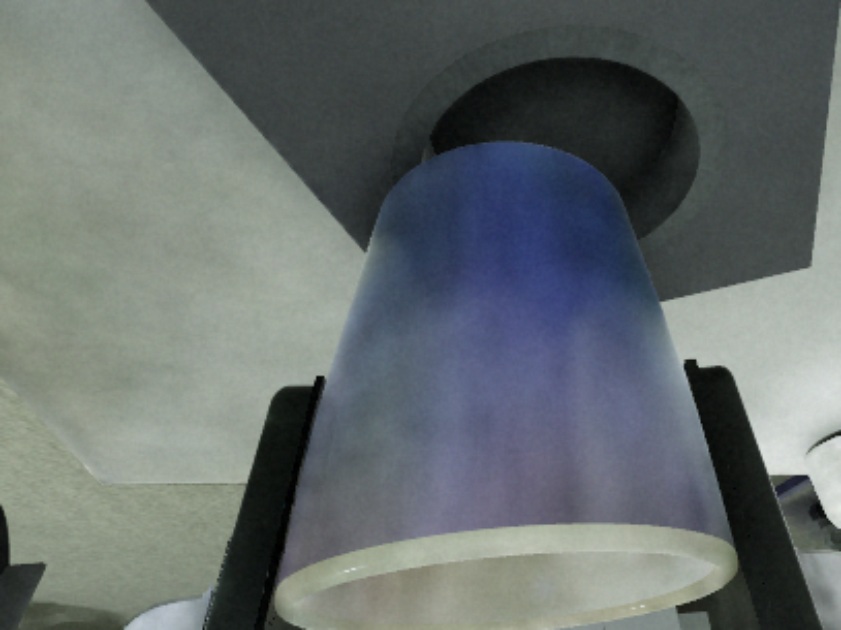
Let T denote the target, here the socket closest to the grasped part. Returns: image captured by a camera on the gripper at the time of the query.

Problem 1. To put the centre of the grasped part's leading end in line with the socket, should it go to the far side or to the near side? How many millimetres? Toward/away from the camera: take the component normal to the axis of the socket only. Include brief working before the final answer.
Leading end at [504, 228], socket at [562, 179]
Gap along the axis ≈ 2.3 mm
Pushed straight in, it lands at [503, 221]
Its miss has a component of 36.4 px to the far side
Scale that way ≈ 3.17 px/mm
Offset = 36.4 / 3.17 = 11.5 mm
Answer: Near side, 11.5 mm
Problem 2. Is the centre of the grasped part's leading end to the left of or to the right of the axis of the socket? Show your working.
Leading end at [504, 228], socket at [562, 179]
Gap along the axis ≈ 2.3 mm
Pushed straight in, it lands at [503, 221]
Its miss has a component of 62.2 px left
Scale that way ≈ 4.54 px/mm
Offset = 62.2 / 4.54 = 13.7 mm
Answer: Left
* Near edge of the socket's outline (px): [557, 57]
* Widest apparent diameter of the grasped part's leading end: 240 px
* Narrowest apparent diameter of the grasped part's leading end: 159 px
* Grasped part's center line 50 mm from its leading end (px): [510, 470]
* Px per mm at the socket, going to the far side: 3.4
